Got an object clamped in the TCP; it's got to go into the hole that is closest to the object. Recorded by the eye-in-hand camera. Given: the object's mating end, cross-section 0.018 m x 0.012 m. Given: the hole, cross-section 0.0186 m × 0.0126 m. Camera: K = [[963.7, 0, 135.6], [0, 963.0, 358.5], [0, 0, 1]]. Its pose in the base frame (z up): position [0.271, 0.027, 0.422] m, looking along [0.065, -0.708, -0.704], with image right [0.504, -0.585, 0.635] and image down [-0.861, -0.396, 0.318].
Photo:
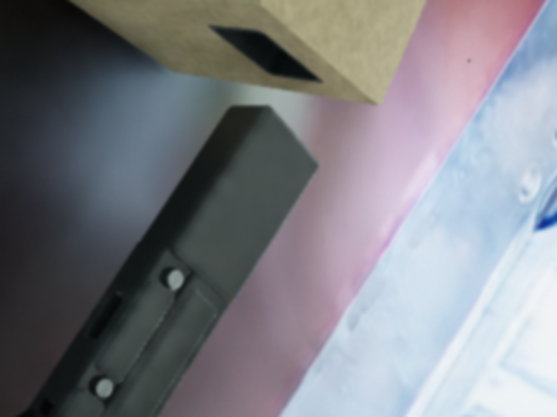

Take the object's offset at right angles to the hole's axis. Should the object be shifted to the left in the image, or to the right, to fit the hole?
It should be shifted to the left.
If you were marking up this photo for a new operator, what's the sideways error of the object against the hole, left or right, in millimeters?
Right, 7.6 mm
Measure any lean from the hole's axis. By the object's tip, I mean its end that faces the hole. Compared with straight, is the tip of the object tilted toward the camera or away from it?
The tip is tilted 12° away from the camera.
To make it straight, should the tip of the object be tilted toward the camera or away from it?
The tip should be tilted 12° toward the camera.
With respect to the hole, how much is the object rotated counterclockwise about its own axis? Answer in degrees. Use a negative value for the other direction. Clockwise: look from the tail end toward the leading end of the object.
10
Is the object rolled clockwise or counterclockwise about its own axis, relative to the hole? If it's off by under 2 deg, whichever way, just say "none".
Counterclockwise
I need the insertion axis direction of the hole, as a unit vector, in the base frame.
[0.98, 0.18, 0.00]
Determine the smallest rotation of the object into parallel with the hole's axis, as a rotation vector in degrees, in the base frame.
[0, -1, 15]
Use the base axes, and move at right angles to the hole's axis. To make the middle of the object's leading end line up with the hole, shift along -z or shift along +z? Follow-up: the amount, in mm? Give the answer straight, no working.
2.1 mm -z
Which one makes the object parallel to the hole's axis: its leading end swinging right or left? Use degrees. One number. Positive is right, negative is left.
-10
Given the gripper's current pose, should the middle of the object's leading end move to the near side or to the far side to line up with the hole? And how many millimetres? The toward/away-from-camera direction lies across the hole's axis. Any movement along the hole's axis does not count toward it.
4.9 mm to the near side
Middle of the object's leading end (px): [277, 133]
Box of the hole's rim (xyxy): [211, 27, 319, 80]
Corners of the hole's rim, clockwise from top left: [211, 27], [262, 33], [319, 80], [270, 73]
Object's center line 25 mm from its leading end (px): [207, 240]
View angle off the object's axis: 66 deg
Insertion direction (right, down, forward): [0.39, -0.92, -0.06]
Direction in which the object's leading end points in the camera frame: [0.54, -0.83, 0.14]
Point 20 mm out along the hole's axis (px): [223, 155]
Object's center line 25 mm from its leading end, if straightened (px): [224, 255]
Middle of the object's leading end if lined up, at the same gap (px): [241, 112]
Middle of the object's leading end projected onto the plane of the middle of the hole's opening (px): [301, 76]
